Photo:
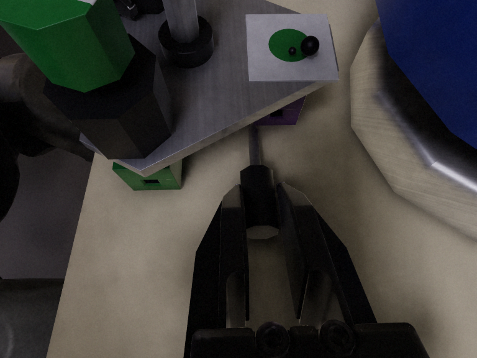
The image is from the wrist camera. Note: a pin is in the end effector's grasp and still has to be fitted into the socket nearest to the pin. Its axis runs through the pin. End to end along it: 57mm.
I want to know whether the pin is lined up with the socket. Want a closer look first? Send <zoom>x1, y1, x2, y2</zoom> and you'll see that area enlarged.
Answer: <zoom>200, 100, 300, 200</zoom>
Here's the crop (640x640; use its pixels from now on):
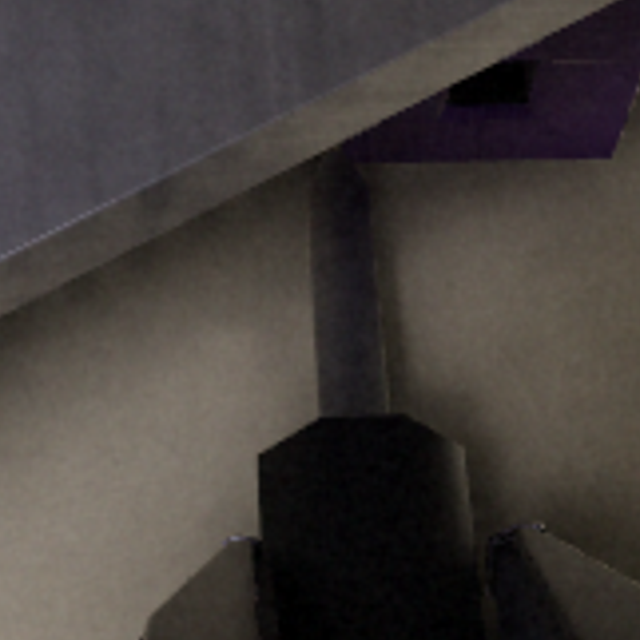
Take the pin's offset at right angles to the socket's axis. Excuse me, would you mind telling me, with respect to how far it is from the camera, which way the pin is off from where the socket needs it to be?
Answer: Too far from the camera
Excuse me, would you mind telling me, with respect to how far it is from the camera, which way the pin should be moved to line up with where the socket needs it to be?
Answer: Nearer the camera
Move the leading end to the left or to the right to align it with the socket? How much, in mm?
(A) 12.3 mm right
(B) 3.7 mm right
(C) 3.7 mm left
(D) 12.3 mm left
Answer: A
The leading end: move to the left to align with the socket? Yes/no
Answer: no
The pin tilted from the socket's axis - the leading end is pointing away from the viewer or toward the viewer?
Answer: away
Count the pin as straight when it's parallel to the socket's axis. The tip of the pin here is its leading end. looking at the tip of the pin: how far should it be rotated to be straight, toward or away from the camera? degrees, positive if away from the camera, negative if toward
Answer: -11°
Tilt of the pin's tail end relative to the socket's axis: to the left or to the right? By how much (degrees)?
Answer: 2 degrees right
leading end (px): [334, 156]
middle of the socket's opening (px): [492, 89]
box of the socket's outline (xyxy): [447, 63, 539, 113]
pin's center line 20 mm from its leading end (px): [350, 363]
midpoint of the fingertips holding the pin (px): [367, 612]
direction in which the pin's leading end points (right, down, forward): [-0.03, -0.84, 0.54]
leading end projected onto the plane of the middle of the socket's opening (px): [333, 144]
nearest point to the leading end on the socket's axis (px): [493, 101]
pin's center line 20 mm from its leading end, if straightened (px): [344, 391]
